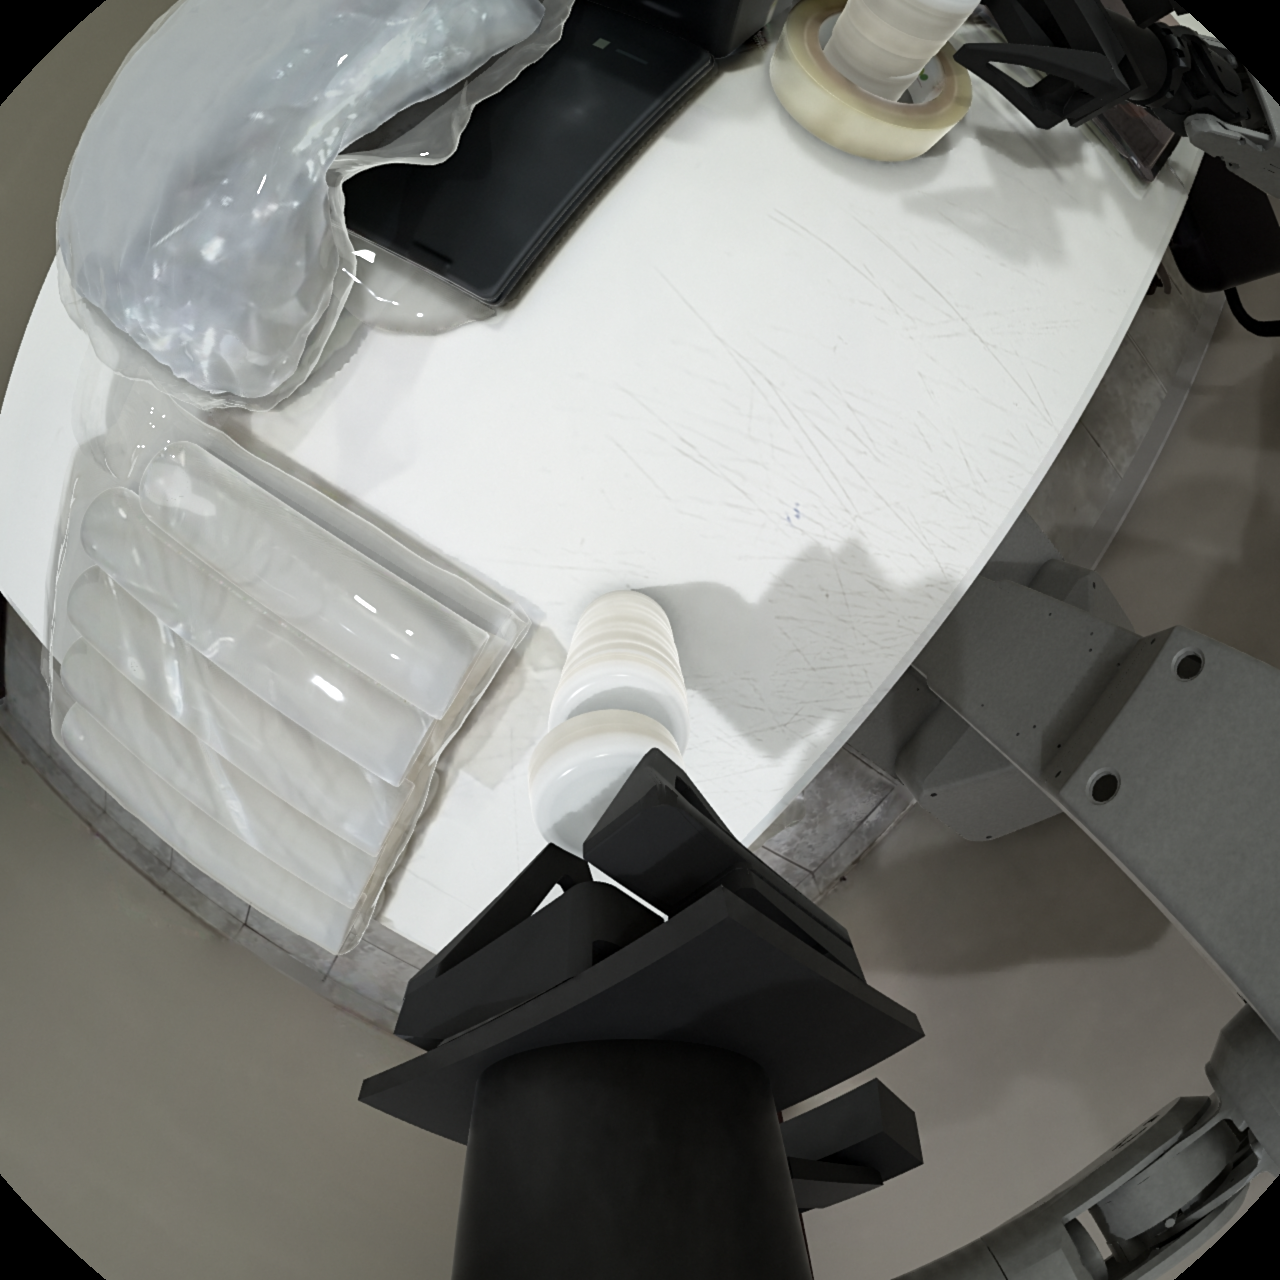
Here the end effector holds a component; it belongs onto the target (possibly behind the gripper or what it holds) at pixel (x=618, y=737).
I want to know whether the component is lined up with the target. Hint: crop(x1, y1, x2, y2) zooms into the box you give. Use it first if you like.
crop(470, 640, 760, 930)
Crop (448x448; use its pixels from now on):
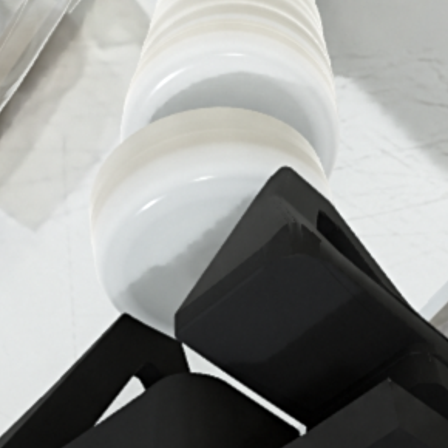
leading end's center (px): (208, 204)
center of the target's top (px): (229, 150)
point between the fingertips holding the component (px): (224, 259)
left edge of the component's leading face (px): (88, 210)
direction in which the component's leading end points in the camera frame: [-0.19, -0.47, 0.86]

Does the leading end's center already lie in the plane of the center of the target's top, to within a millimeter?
no

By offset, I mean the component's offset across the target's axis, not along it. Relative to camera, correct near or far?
Near

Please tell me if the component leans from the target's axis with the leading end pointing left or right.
left

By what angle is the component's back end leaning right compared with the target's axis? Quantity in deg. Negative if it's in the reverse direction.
11

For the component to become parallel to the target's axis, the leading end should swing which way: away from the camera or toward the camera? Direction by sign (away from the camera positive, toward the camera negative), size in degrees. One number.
10
